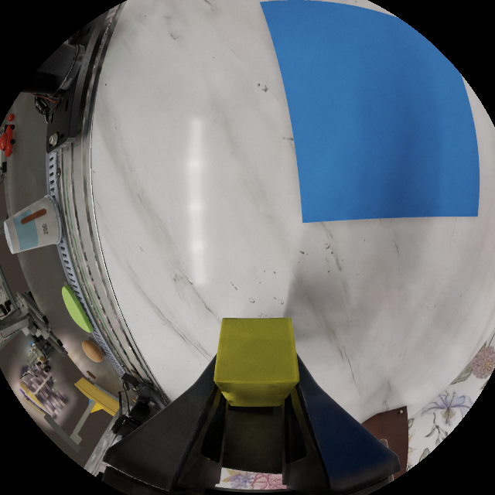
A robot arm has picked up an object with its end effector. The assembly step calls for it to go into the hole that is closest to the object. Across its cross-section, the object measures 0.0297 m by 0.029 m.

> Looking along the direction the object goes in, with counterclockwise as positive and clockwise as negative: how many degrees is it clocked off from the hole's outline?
7°
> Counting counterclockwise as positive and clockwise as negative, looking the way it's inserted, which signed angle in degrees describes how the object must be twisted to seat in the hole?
-7°
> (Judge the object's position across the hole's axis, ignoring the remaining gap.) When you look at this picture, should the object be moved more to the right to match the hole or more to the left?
left
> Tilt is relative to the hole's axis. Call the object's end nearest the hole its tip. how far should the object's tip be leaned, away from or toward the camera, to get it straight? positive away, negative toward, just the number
-12°
